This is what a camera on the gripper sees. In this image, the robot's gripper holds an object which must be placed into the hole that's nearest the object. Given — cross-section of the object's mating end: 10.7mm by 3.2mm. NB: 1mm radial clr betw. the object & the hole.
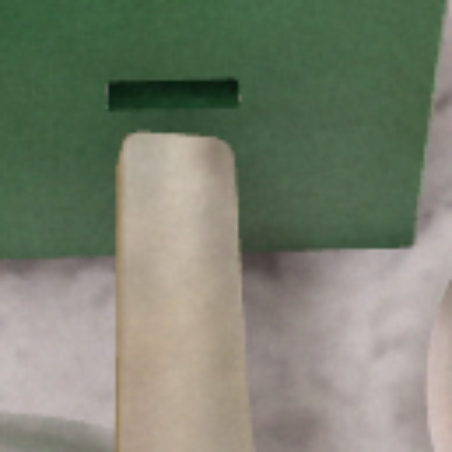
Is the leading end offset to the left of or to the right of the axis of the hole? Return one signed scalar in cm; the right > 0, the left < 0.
0.02

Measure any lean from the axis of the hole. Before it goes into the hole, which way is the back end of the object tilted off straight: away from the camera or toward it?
The back end is tilted 4° away from the camera.

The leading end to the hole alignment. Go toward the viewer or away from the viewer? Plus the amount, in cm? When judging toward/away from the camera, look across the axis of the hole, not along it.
away, 0.24 cm

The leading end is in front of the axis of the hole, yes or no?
yes

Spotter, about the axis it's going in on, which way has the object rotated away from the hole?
Clockwise

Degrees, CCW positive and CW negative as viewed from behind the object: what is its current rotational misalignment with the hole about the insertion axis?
-10°

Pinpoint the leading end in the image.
[175, 142]

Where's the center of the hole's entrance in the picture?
[172, 94]

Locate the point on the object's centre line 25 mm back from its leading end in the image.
[175, 406]

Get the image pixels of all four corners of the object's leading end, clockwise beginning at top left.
[122, 130], [233, 138], [227, 153], [118, 146]

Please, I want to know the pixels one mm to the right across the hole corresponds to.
10.6

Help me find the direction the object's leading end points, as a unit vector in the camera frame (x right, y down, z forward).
[-0.01, -0.85, 0.52]

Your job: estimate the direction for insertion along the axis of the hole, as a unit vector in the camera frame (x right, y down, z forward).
[-0.02, -0.81, 0.58]

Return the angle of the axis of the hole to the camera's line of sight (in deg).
58 deg

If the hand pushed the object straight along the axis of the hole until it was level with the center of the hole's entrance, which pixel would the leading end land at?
[175, 81]

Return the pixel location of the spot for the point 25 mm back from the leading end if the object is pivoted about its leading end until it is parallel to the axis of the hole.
[178, 398]
